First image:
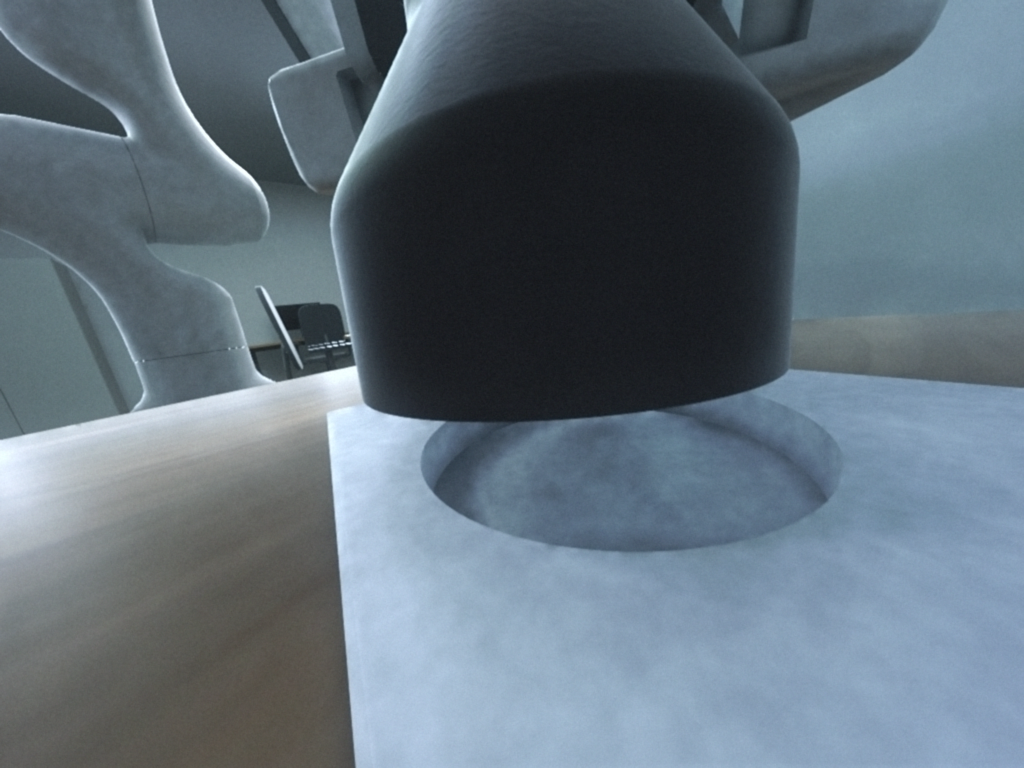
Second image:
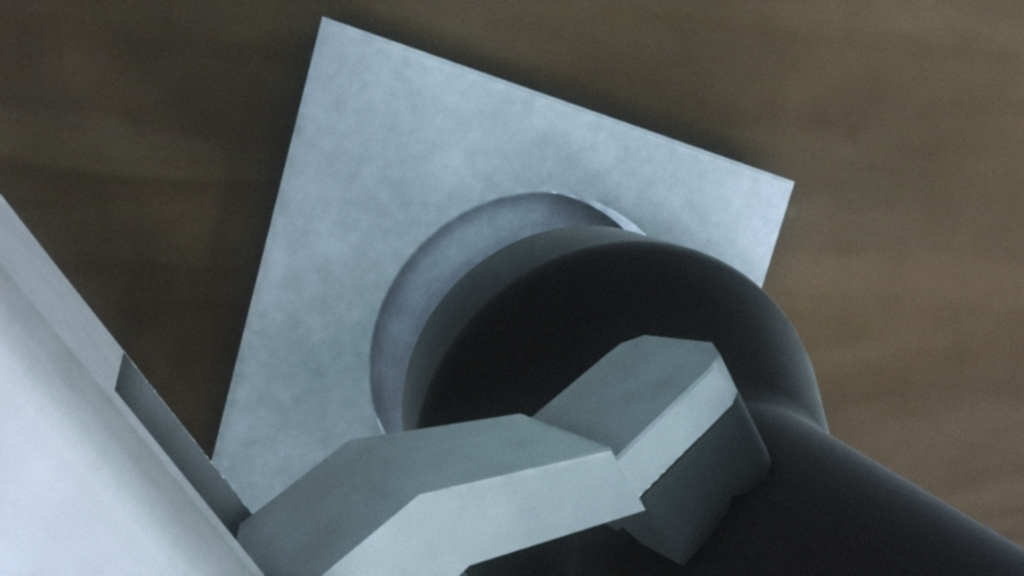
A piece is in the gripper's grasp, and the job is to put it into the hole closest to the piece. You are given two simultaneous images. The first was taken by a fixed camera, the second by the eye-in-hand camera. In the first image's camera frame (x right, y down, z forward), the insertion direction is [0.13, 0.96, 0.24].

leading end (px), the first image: (555, 367)
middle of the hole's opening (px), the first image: (596, 421)
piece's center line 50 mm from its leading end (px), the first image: (535, 116)
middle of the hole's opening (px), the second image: (539, 360)
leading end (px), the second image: (580, 402)
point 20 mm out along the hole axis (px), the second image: (568, 385)
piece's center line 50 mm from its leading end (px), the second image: (680, 511)
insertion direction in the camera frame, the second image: [-0.28, -0.16, 0.95]
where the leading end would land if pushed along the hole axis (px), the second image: (559, 384)
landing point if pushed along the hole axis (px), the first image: (560, 424)
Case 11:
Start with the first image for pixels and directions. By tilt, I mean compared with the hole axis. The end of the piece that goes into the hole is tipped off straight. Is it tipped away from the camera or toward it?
toward
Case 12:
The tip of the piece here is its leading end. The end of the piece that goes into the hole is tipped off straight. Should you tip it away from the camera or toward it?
away
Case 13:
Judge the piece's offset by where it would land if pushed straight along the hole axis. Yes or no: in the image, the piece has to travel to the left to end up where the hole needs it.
No
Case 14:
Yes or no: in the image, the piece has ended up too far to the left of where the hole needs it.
Yes
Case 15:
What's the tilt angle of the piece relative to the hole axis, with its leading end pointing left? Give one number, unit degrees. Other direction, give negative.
+1
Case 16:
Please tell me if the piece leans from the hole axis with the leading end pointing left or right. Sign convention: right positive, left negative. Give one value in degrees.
-1
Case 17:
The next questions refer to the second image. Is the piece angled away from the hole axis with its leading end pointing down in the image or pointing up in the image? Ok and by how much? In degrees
up, 1°
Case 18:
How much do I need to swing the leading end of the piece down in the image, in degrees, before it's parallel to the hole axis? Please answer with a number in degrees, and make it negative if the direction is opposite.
+1
